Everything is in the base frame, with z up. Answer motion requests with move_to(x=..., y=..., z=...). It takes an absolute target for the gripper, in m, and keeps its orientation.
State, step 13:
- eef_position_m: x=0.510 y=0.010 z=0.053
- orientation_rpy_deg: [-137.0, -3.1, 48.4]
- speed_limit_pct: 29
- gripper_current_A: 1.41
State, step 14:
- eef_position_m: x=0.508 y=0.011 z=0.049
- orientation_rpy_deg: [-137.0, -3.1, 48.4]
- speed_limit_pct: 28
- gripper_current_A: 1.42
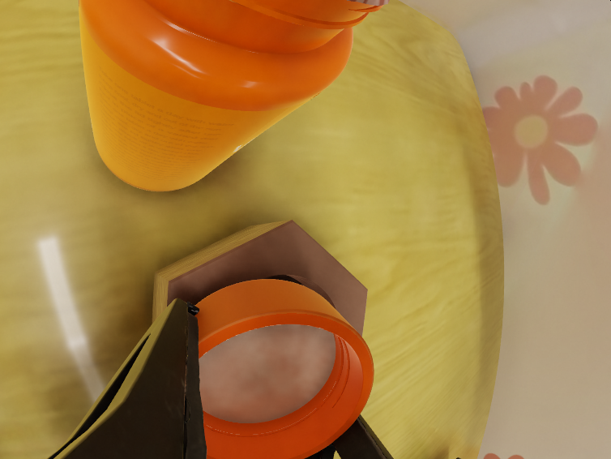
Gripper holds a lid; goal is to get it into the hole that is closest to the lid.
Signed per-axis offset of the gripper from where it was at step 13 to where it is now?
x=-0.002 y=0.001 z=-0.004
